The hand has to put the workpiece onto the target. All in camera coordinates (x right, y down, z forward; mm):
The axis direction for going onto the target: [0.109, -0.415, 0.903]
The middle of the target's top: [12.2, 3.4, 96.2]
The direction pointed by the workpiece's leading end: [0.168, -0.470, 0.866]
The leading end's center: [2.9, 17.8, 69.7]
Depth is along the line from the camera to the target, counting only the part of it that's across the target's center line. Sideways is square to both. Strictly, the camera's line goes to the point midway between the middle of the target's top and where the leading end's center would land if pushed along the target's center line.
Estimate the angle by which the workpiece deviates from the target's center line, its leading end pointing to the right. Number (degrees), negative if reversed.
3
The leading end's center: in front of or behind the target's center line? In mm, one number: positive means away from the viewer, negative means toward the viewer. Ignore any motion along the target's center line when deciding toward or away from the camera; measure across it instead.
2.0
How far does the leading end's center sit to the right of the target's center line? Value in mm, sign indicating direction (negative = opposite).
-6.0
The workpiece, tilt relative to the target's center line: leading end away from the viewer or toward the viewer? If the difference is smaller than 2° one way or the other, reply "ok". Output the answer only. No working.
toward
